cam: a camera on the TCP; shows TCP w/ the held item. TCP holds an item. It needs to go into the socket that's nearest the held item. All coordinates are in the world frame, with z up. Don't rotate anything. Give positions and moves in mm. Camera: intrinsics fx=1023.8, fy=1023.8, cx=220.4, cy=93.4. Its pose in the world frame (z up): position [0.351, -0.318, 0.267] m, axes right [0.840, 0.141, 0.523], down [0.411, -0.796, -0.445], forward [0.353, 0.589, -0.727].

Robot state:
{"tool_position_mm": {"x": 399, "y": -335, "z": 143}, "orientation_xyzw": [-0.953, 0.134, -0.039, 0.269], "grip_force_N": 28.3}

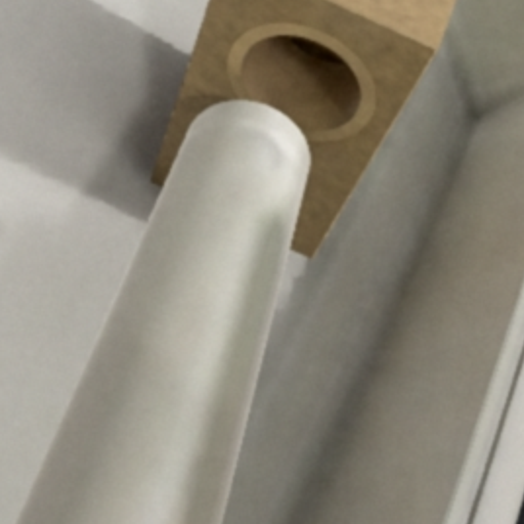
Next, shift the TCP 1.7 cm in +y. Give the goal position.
{"x": 399, "y": -318, "z": 143}
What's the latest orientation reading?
[-0.953, 0.134, -0.039, 0.269]
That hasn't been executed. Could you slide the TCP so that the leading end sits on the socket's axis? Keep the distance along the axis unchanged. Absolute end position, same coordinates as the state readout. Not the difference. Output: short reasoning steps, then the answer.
Now at {"x": 399, "y": -335, "z": 143}
Move by {"x": 2, "y": 0, "z": 7}
x: 399 + 2 = 401
y: -335 + 0 = -335
z: 143 + 7 = 150
Final answer: {"x": 401, "y": -335, "z": 150}
